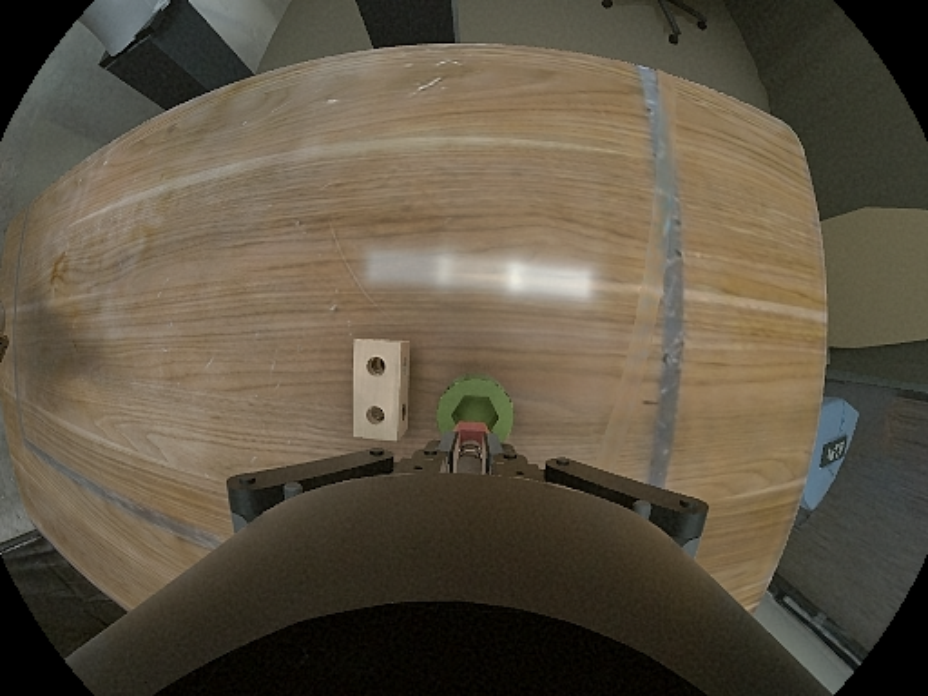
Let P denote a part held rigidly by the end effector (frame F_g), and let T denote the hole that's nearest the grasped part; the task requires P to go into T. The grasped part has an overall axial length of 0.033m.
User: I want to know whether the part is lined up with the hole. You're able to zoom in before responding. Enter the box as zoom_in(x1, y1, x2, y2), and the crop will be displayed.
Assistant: zoom_in(390, 330, 580, 520)
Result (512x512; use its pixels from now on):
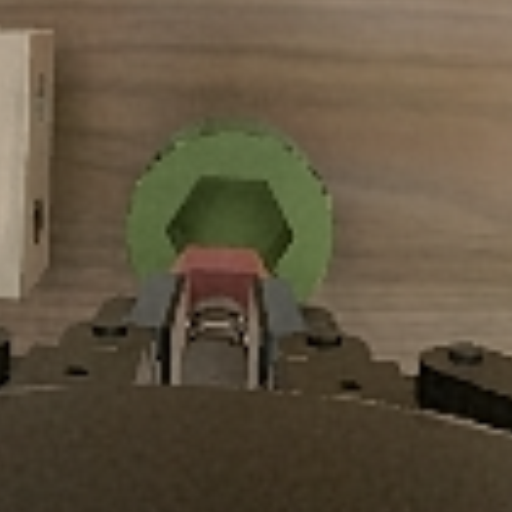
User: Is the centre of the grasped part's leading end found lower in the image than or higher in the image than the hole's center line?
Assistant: Lower
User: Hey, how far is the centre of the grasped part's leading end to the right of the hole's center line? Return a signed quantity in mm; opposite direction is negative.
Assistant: -2
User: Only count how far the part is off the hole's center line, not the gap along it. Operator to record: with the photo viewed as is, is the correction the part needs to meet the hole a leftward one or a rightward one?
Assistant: Rightward
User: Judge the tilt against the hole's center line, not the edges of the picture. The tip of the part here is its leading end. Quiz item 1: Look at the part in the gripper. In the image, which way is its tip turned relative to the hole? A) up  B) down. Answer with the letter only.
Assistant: A
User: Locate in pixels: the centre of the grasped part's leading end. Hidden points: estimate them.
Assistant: (218, 300)
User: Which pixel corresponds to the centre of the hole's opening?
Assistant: (229, 234)
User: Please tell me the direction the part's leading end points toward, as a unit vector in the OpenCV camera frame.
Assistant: [0.04, -0.13, 0.99]
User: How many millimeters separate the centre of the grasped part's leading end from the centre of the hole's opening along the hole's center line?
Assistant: Unclear when looking along the axis: roughly 9 to 31 mm. A look from the side would settle it.
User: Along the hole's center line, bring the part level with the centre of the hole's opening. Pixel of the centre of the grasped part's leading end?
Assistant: (219, 269)
